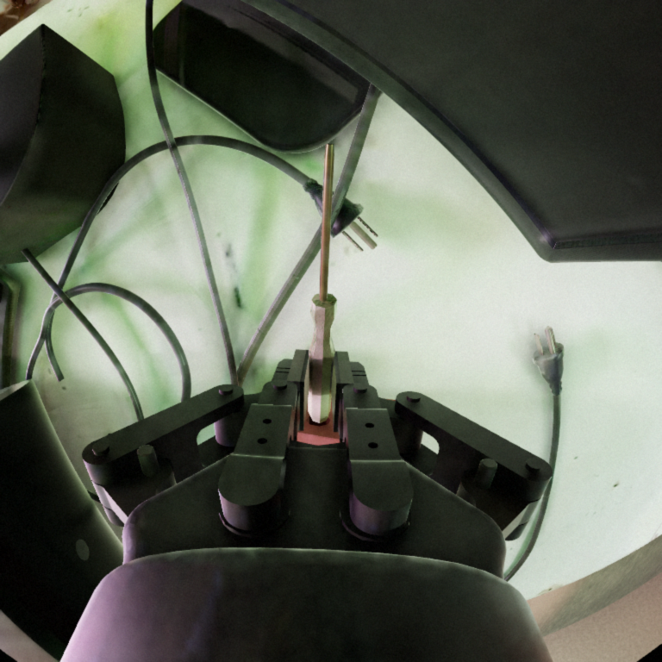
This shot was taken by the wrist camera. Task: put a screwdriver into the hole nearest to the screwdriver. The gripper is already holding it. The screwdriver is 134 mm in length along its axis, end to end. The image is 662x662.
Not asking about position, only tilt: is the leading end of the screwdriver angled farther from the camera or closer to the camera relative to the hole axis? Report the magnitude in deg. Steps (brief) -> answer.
If it were straight, the screwdriver would be seen about 64° from end-on
It's seen about 35° from end-on
Its back end leans 64 - 35 = 29° closer to the camera, so its leading end points farther from the camera
Answer: farther, 29 deg
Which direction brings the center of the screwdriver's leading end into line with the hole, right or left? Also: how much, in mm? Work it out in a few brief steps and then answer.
Leading end at (319, 415), hole at (318, 420)
Gap along the axis ≈ 3.1 mm
Pushed straight in, it lands at (318, 420)
Its miss has a component of 0.7 px right
Scale that way ≈ 1.84 px/mm
Offset = 0.7 / 1.84 = 0.4 mm
Answer: left, 0.4 mm
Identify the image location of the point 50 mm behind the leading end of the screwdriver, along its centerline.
(320, 348)
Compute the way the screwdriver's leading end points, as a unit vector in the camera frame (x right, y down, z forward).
[-0.04, 0.76, 0.65]
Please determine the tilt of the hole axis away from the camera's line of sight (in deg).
63 deg
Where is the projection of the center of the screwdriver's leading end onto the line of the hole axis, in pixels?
(318, 415)
